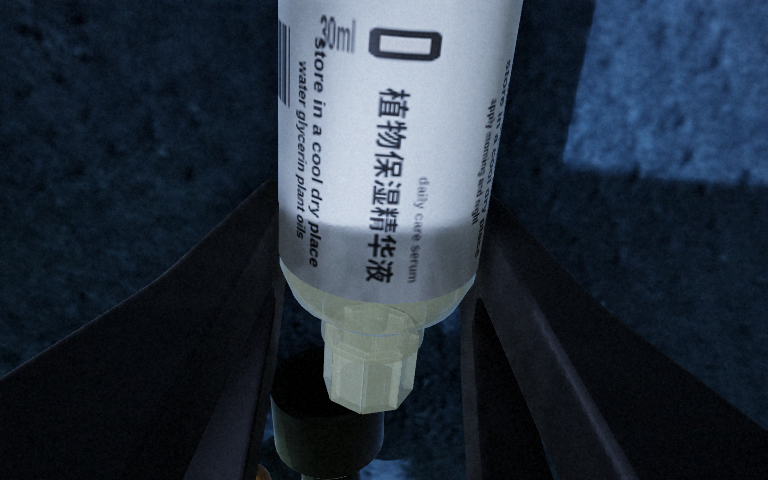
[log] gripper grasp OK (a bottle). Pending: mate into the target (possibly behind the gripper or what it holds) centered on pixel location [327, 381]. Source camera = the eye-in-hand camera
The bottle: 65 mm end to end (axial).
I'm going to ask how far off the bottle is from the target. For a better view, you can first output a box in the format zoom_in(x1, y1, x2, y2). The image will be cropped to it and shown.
zoom_in(140, 40, 580, 480)
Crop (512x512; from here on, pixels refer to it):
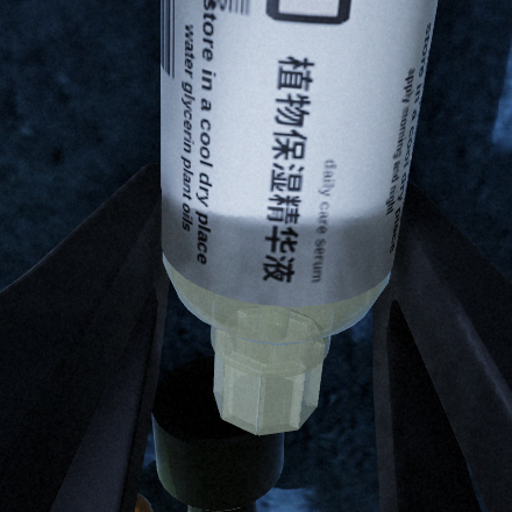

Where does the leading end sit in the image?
(265, 398)

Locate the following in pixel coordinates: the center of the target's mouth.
(218, 397)

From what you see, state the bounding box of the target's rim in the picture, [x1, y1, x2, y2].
[160, 362, 275, 438]

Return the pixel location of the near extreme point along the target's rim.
(217, 439)

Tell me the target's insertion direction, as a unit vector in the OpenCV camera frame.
[-0.01, 0.87, 0.49]

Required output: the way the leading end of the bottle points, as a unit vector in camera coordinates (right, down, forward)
[-0.07, 0.87, 0.48]

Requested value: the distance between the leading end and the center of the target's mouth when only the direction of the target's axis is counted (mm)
1.5

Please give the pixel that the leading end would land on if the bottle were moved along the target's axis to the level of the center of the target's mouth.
(265, 407)

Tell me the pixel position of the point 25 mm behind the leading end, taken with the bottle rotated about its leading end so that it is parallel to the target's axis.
(265, 235)

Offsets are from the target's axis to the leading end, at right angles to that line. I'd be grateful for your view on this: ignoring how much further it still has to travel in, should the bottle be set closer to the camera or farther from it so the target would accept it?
farther

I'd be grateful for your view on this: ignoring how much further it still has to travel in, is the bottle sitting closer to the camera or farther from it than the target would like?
closer

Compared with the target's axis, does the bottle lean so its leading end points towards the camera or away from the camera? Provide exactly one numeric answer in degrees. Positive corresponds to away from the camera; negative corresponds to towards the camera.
0

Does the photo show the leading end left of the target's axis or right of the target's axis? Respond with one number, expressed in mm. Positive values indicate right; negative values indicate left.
6.3

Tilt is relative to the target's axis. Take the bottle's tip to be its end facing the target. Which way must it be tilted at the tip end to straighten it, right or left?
right

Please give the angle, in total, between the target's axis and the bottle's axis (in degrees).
4
